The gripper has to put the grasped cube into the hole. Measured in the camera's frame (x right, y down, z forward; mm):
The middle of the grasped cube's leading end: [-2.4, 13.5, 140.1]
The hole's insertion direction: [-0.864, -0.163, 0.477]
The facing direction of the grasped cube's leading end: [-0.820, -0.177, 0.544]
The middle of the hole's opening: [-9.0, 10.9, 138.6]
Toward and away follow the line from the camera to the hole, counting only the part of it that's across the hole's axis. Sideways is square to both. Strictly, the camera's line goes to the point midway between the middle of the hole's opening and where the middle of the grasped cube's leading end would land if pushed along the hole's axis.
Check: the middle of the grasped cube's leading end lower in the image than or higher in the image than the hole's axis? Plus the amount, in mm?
0.8 mm lower
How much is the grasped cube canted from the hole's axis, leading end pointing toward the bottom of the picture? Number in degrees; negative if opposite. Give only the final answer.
-2
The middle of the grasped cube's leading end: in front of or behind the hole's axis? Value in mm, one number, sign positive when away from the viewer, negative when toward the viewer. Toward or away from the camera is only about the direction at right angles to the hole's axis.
4.8
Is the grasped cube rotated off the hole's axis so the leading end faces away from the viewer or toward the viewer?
Away
